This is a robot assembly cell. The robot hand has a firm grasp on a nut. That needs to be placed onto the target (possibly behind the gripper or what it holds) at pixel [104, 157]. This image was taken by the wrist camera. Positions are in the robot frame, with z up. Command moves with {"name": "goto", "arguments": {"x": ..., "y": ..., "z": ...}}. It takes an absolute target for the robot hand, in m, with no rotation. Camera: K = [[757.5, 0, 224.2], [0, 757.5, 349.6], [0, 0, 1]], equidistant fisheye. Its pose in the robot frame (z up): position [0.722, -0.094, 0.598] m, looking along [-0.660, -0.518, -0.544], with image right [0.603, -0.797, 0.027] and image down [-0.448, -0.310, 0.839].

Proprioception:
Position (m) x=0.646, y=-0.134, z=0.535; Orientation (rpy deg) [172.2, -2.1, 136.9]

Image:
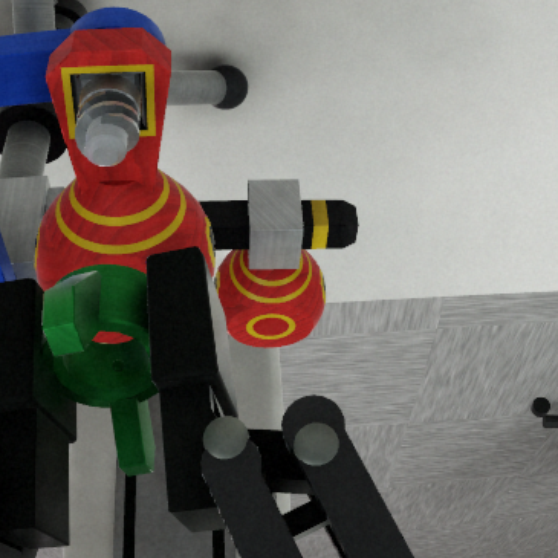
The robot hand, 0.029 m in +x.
{"name": "goto", "arguments": {"x": 0.675, "y": -0.134, "z": 0.535}}

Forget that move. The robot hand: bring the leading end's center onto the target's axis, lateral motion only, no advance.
{"name": "goto", "arguments": {"x": 0.647, "y": -0.130, "z": 0.535}}
